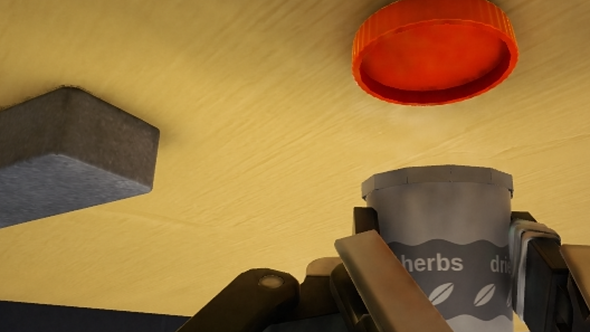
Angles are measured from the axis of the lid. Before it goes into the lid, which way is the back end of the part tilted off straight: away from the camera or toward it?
The back end is tilted 7° away from the camera.
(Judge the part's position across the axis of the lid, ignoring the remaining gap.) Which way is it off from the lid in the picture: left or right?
Left
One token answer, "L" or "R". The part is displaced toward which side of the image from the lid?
L
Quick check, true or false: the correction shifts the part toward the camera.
True
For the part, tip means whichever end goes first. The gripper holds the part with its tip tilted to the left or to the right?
The tip is tilted to the right.
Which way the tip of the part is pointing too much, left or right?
It points too much to the right.
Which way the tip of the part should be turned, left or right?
It should be turned to the left.
